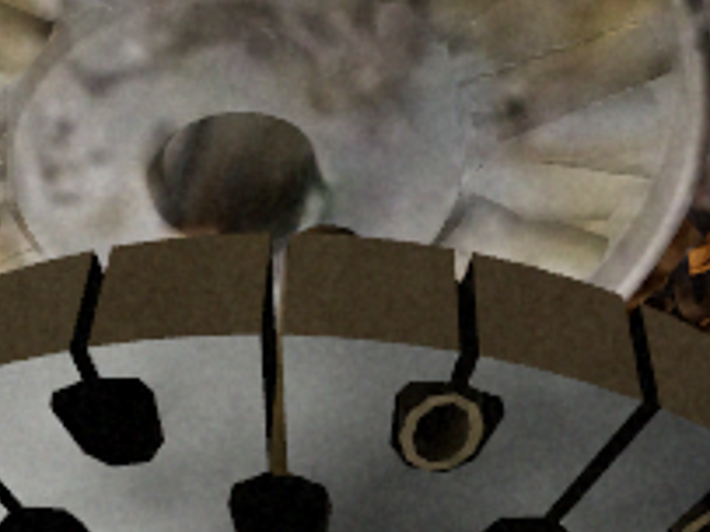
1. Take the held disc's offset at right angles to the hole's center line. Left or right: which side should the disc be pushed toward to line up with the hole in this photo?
left
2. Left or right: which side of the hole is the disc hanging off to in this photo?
right
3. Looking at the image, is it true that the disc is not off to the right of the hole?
No
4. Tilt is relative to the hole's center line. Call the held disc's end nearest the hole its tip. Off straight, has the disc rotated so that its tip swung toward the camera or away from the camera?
Away from the camera
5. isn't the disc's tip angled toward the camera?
no
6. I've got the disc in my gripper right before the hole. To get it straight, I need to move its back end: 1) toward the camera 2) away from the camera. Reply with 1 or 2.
2
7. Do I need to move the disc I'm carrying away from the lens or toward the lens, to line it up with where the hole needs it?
I need to move it toward the lens.
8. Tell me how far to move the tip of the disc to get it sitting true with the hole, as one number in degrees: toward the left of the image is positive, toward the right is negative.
6°
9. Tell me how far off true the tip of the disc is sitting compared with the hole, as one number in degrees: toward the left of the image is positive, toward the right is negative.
-6°
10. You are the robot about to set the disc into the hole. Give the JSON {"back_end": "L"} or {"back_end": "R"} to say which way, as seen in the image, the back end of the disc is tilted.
{"back_end": "L"}
